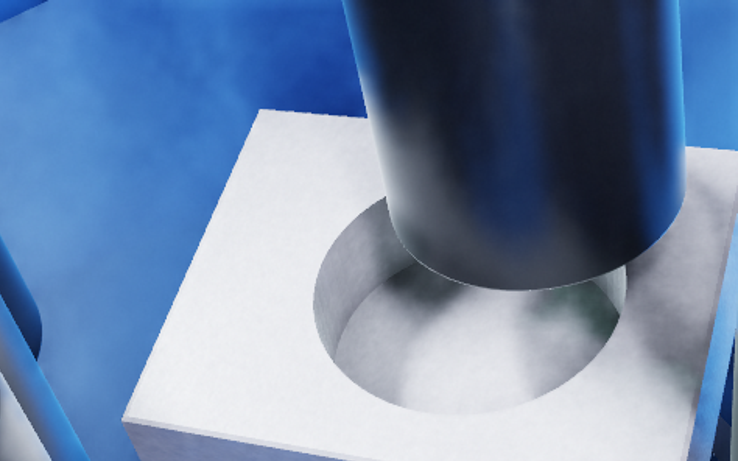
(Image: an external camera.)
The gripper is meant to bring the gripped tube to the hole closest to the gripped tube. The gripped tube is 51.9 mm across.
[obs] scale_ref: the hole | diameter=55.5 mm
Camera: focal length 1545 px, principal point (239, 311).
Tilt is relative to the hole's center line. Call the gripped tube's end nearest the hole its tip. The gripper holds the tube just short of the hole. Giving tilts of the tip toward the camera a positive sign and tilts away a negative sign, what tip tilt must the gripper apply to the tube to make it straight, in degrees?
-7°
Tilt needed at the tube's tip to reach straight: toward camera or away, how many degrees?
Away, 7°
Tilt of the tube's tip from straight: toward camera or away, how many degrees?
Toward, 7°
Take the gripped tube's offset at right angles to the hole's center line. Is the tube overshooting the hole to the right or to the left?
right
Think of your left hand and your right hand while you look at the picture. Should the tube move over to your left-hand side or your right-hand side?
It should move over to the left-hand side.
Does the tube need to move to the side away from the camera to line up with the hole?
No
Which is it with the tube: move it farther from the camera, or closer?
Move it closer to the camera, 12.5 mm.
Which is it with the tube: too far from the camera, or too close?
Too far from the camera, 12.5 mm.
